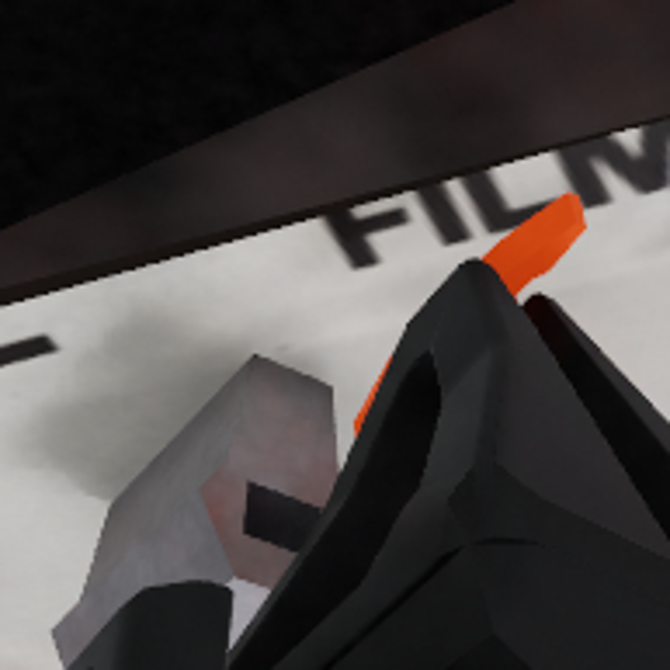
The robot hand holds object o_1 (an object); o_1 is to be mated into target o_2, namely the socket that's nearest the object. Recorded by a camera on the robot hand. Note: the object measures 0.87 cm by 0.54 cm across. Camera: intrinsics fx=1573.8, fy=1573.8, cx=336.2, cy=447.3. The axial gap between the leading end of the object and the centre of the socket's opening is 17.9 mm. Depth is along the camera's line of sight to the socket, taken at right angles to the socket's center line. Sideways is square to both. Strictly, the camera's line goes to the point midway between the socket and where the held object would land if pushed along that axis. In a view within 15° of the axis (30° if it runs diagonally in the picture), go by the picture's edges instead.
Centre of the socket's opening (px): (283, 520)
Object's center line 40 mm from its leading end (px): (539, 254)
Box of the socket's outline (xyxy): [243, 480, 321, 561]
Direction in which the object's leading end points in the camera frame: [-0.54, 0.55, 0.64]
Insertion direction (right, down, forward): [-0.53, 0.47, 0.70]
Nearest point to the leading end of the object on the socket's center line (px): (350, 462)
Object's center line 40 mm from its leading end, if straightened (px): (540, 278)

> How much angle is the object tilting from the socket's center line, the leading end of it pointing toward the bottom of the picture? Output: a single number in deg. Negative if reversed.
3

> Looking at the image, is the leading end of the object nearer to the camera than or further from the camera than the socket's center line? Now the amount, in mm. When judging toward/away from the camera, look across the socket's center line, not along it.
Further, 4 mm

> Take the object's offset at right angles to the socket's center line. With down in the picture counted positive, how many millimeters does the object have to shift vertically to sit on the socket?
2 mm

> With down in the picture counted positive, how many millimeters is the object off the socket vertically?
-2 mm

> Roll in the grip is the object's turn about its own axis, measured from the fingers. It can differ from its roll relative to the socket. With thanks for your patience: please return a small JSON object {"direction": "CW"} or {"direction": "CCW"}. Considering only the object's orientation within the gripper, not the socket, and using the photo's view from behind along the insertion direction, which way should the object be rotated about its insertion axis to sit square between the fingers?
{"direction": "CW"}

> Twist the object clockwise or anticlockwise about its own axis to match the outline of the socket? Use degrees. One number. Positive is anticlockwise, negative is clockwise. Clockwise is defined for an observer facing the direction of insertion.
-5

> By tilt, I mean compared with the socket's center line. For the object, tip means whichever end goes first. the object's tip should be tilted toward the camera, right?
no

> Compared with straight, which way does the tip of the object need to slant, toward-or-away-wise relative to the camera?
Away from the camera
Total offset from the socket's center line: 5 mm
